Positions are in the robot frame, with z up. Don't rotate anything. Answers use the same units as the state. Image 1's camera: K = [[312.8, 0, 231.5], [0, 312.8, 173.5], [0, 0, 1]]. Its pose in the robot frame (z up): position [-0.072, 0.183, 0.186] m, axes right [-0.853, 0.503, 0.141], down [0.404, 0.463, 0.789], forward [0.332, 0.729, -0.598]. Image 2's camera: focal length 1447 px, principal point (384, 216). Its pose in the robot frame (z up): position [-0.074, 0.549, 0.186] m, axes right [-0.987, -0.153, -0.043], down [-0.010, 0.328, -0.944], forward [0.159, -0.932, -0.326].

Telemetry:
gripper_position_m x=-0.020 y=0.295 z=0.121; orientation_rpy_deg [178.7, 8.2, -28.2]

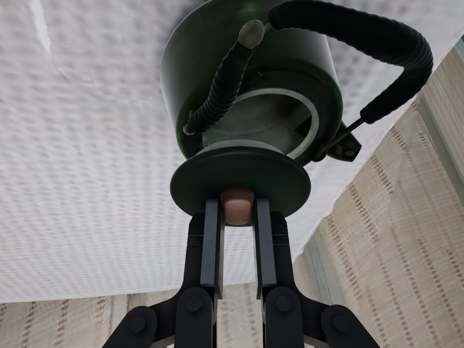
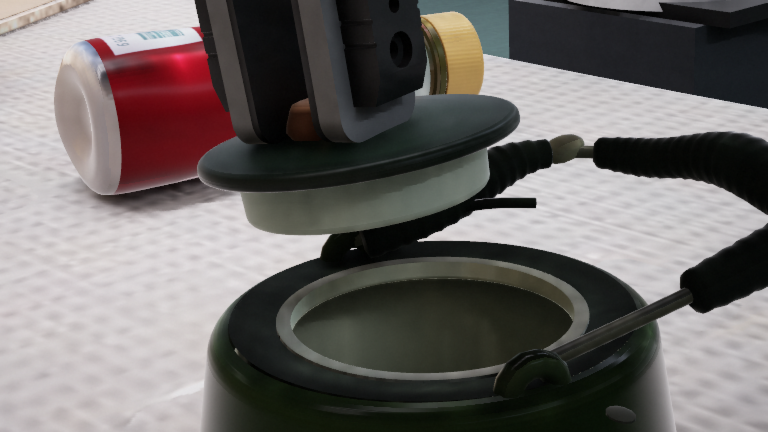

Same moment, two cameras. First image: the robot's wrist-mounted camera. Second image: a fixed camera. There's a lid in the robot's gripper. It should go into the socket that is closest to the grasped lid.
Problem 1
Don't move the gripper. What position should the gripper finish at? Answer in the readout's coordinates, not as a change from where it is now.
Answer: x=-0.020 y=0.295 z=0.121
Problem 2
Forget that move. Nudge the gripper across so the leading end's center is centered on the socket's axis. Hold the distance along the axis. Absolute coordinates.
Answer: x=-0.032 y=0.302 z=0.121
